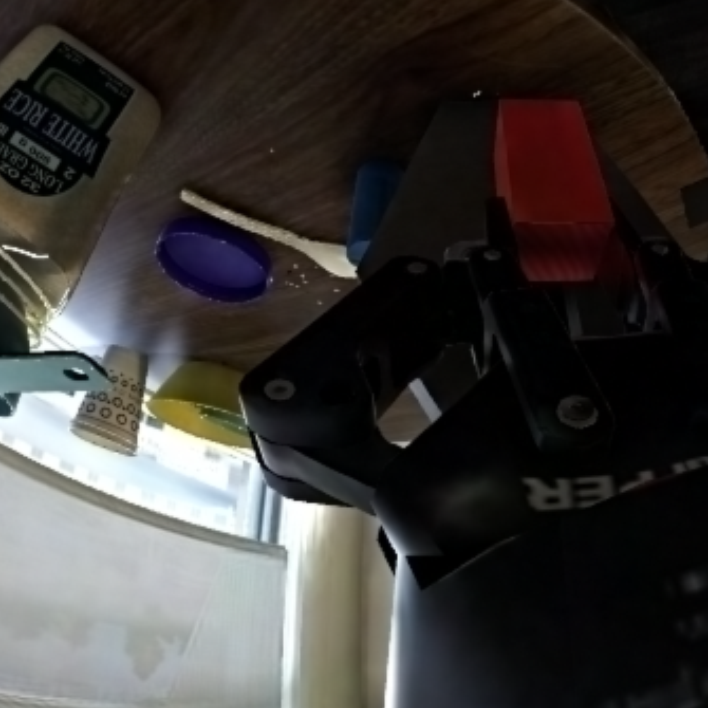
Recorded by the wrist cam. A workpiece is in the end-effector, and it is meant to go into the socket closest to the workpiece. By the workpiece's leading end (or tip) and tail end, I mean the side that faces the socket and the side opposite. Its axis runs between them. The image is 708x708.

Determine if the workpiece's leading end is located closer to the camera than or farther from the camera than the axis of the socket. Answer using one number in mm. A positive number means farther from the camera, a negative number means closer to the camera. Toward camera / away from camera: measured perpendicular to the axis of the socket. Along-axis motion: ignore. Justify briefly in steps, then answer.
Leading end at [539, 213], socket at [529, 268]
Gap along the axis ≈ 26.6 mm
Pushed straight in, it lands at [531, 256]
Its miss has a component of 11.2 px farther from the camera
Scale that way ≈ 2.05 px/mm
Offset = 11.2 / 2.05 = 5.5 mm
So: +5.5

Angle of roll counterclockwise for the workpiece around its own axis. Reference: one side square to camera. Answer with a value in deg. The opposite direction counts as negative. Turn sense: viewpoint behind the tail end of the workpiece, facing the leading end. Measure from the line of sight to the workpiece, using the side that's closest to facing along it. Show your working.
Across its leading end, its midline runs from [498, 213] to [578, 213]
Square to the camera, that would run from [498, 205] to [579, 221]
So it's rolled about 15° counterclockwise
So: +15

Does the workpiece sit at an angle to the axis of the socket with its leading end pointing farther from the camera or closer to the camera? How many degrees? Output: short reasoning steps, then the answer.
If it were straight, the workpiece would be seen about 41° from end-on
It's seen about 43° from end-on
Its tail end leans 43 - 41 = 2° farther from the camera, so its leading end points closer to the camera
So: 2° closer

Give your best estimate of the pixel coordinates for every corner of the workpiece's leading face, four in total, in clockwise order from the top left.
[493, 157], [565, 158], [593, 280], [503, 282]

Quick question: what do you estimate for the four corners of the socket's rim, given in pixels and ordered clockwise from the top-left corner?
[484, 209], [557, 207], [582, 335], [494, 340]

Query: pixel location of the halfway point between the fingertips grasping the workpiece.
[546, 226]

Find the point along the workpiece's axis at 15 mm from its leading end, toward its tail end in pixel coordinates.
[545, 183]

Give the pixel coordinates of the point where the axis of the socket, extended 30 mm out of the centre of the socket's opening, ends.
[539, 218]

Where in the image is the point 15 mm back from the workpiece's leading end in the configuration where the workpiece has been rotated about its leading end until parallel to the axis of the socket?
[544, 184]
